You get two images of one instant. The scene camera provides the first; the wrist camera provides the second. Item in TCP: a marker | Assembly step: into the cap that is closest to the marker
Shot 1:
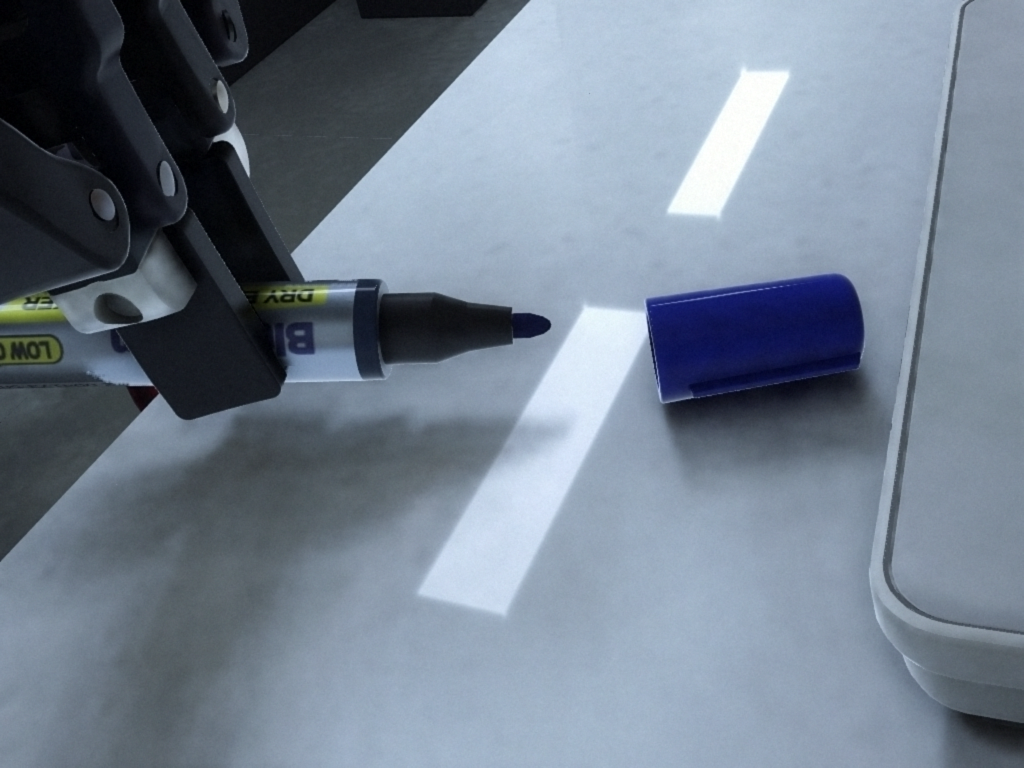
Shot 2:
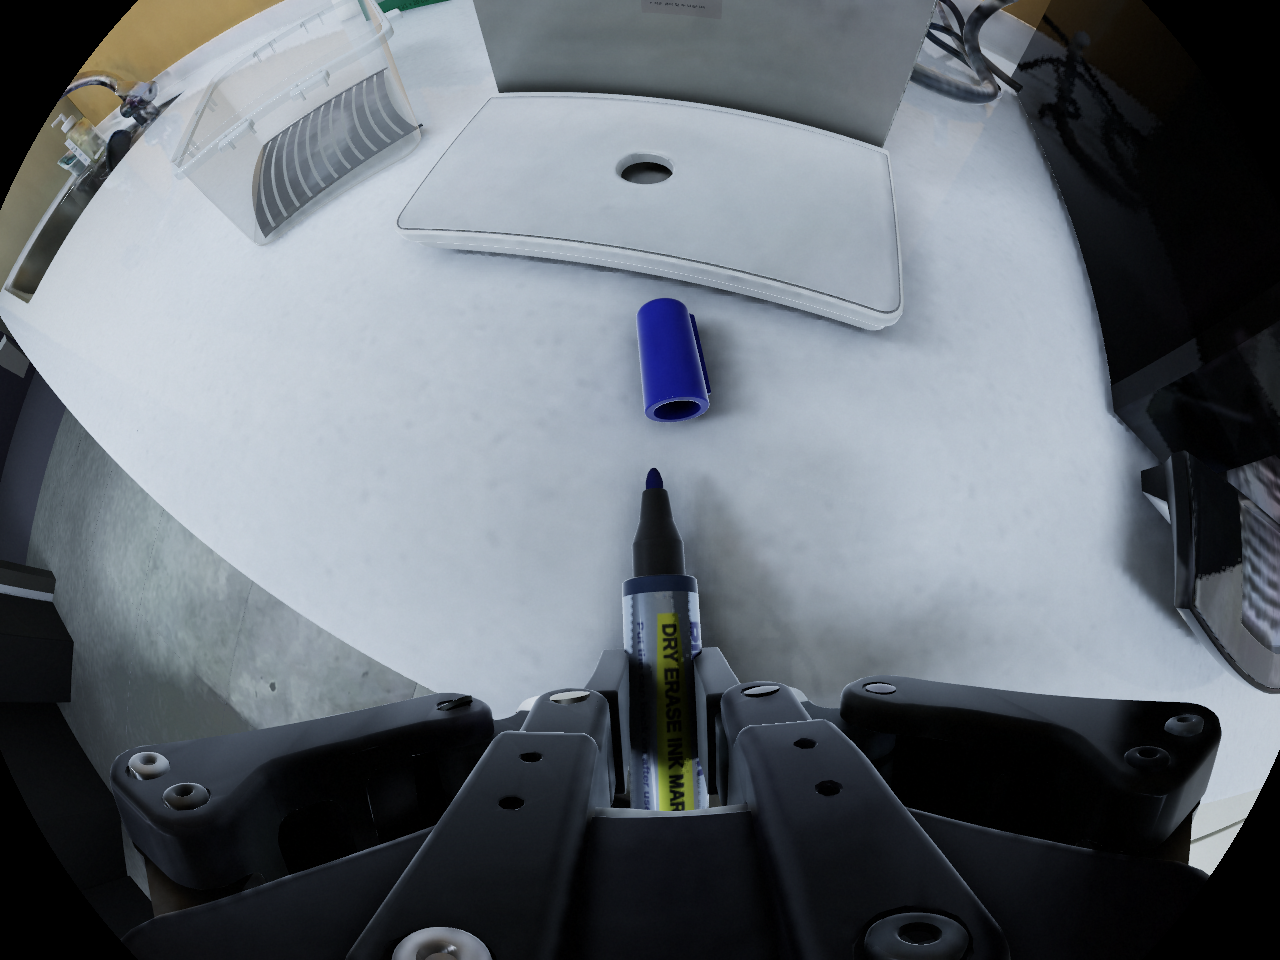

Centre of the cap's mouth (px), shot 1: (652, 351)
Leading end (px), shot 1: (551, 324)
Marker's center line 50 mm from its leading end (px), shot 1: (279, 331)
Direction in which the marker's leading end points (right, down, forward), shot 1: [1.00, -0.02, -0.07]
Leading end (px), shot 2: (653, 468)
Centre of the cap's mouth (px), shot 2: (677, 410)
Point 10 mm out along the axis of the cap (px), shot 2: (682, 443)
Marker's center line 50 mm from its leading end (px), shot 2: (663, 660)
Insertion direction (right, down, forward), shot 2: [-0.11, -0.96, 0.26]
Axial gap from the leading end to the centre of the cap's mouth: 16.9 mm
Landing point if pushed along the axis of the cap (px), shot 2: (646, 409)
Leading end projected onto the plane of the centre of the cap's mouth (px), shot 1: (644, 309)
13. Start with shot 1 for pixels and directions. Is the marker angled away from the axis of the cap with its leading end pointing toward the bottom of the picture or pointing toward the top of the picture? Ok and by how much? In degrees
Down, 7.9°
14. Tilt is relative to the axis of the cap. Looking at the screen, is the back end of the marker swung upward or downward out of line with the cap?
upward
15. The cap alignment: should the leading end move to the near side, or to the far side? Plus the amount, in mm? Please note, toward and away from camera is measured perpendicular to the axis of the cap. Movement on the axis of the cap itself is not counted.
Near side, 5.4 mm
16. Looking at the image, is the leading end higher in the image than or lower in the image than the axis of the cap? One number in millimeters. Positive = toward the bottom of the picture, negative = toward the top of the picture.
-7.5
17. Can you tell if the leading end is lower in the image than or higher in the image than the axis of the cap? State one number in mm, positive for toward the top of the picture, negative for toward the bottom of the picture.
7.5
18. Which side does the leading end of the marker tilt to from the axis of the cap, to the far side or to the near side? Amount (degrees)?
Far side, 1.2°
